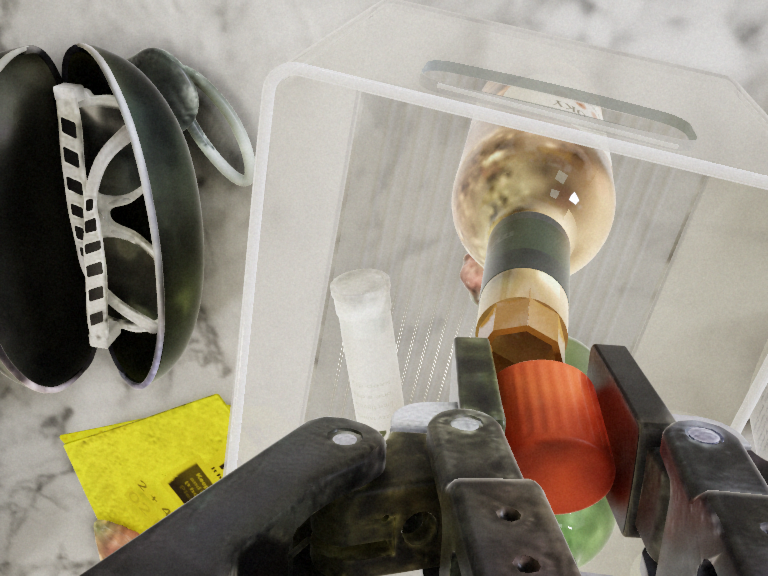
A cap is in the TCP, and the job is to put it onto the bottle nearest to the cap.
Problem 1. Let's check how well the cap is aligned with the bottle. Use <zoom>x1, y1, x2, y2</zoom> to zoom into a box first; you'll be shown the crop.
<zoom>410, 250, 650, 490</zoom>
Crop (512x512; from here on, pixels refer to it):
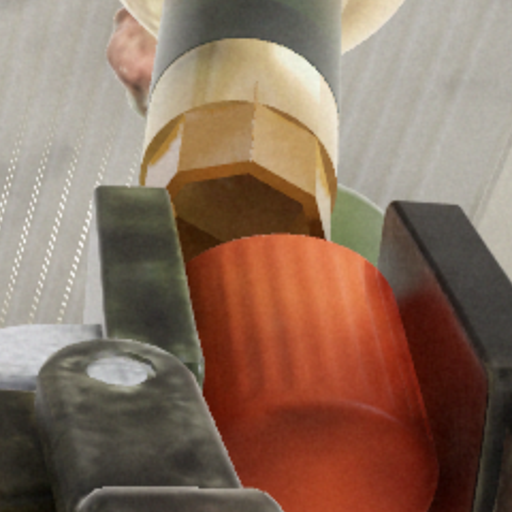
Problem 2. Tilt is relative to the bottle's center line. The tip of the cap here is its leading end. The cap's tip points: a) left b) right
a
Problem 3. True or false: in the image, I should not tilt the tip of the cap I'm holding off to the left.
True
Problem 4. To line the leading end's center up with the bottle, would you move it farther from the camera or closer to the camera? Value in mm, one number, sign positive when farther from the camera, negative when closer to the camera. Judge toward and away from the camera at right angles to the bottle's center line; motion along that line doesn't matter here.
-2.3
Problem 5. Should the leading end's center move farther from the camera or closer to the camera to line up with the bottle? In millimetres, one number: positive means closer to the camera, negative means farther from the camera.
2.3
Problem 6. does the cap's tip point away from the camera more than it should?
no
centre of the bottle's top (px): [233, 241]
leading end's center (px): [273, 319]
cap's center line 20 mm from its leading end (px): [302, 491]
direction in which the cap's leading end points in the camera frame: [0.02, -0.62, 0.78]
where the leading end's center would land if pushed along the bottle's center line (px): [276, 264]
